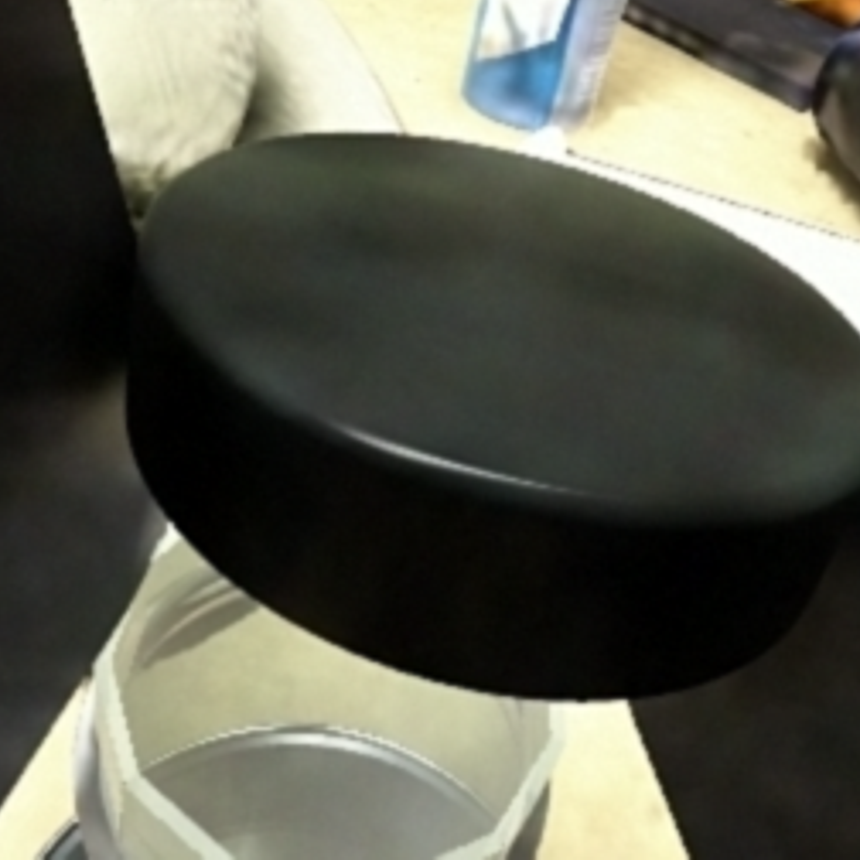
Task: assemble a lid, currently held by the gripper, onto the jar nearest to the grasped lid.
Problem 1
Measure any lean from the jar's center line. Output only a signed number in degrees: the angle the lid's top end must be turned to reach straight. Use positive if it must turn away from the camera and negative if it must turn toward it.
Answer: -7
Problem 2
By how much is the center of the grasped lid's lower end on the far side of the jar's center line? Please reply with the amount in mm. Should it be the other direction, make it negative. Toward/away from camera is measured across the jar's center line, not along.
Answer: -0.4
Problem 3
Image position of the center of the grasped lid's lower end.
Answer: (477, 417)
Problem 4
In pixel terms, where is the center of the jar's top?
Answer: (342, 645)
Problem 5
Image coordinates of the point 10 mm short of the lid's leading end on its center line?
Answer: (511, 300)
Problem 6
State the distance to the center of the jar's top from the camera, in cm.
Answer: 9.4 cm
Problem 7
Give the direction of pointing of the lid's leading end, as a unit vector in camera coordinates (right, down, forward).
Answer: [-0.20, 0.86, 0.47]
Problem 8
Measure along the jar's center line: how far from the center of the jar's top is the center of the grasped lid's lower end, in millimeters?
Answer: 31.7 mm
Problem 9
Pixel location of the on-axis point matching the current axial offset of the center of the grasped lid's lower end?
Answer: (401, 393)
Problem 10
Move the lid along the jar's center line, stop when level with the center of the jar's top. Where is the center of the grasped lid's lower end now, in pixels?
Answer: (402, 667)
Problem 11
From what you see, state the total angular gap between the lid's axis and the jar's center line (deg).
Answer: 7 degrees
